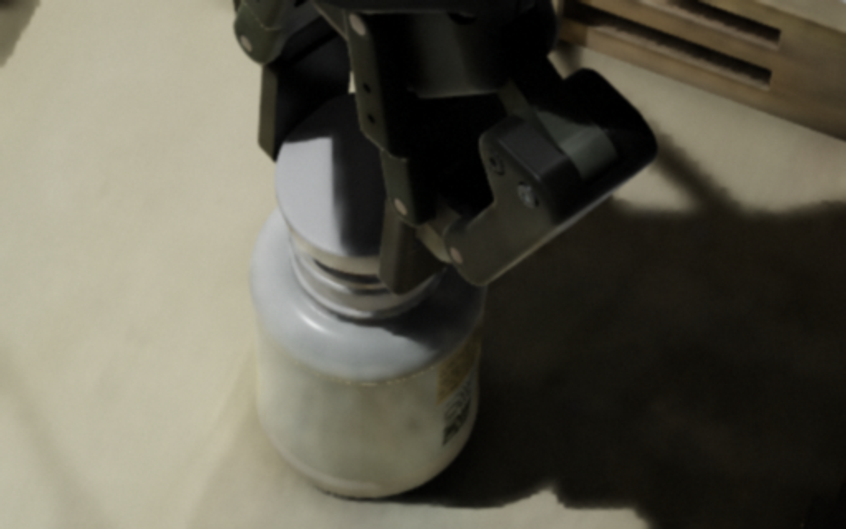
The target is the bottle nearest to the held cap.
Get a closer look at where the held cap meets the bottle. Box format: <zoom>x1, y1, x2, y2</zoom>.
<zoom>190, 50, 490, 350</zoom>
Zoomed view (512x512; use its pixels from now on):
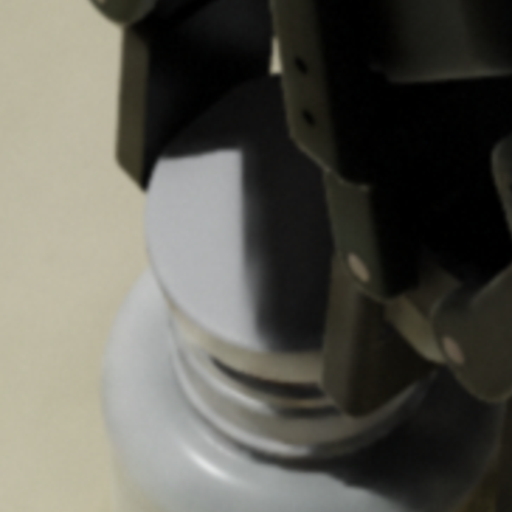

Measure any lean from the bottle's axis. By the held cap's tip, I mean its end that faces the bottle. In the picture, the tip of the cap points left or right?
right

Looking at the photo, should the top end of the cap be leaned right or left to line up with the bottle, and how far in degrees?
Right, 9°

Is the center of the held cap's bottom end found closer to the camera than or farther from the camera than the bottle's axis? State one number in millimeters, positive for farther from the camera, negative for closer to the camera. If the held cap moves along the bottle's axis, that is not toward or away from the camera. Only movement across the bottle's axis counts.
0.2

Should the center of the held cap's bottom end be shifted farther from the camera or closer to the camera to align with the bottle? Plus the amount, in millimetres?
Closer, 0.2 mm

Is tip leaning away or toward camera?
away

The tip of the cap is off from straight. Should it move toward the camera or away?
toward
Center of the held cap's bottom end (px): (306, 240)
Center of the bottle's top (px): (304, 284)
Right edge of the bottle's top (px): (434, 285)
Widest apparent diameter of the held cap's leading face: 304 px
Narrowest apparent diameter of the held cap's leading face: 278 px
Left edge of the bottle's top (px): (174, 283)
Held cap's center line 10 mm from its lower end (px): (294, 212)
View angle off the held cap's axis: 23 deg
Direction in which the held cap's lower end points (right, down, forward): [0.13, 0.34, 0.93]
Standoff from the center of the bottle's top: 11.6 mm
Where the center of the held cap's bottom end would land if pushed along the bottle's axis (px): (305, 282)
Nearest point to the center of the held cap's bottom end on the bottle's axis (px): (304, 241)
